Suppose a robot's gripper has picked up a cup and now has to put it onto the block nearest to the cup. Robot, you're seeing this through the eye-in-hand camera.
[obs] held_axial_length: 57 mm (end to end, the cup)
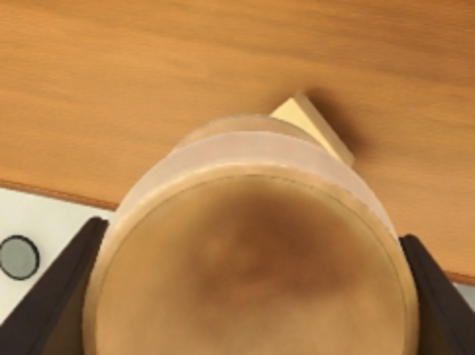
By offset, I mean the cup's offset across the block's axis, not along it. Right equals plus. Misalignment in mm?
10.2 mm
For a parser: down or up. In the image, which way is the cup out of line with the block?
up
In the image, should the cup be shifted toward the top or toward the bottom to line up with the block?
Toward the bottom
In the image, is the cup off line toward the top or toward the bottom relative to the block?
Toward the top
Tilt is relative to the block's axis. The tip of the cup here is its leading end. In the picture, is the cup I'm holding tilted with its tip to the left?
Yes
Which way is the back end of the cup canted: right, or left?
It's canted right.
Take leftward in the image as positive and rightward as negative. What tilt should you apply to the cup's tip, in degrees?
-15°
